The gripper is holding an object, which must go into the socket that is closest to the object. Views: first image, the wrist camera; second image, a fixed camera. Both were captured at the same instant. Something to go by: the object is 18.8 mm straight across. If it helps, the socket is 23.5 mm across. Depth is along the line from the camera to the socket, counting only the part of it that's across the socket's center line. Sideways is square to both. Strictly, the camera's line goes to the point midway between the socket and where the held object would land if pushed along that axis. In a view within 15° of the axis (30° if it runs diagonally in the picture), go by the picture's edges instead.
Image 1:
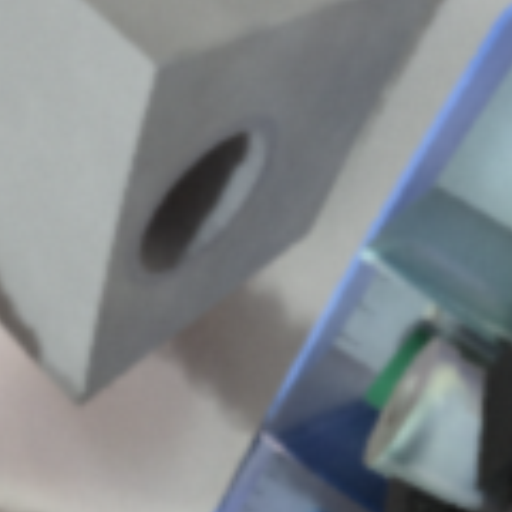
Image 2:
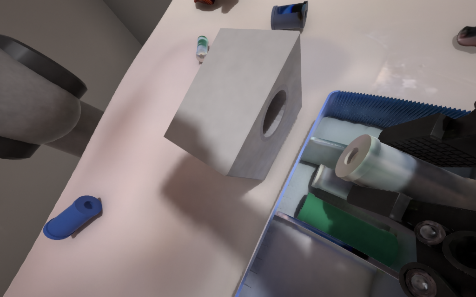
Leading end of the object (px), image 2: x=351, y=156
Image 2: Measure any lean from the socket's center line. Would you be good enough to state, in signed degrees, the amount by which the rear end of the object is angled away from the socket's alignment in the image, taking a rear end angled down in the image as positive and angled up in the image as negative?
+6°
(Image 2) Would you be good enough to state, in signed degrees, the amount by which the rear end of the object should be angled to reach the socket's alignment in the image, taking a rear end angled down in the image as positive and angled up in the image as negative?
-6°
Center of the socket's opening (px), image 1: x=205, y=204
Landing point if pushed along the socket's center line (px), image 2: x=270, y=126
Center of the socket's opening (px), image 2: x=275, y=115
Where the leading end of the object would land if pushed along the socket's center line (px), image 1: x=199, y=230
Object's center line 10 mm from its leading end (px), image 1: x=467, y=436
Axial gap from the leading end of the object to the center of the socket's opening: 35 mm
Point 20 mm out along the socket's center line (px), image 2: x=317, y=128
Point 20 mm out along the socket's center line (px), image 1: x=320, y=303
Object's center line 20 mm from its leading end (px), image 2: x=408, y=182
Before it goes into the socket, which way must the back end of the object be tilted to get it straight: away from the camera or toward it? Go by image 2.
The back end must be tilted 13° toward the camera.
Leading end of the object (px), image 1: x=400, y=401
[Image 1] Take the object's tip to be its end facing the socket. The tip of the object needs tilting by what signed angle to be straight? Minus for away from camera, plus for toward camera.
-11°
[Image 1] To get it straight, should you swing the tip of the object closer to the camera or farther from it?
farther
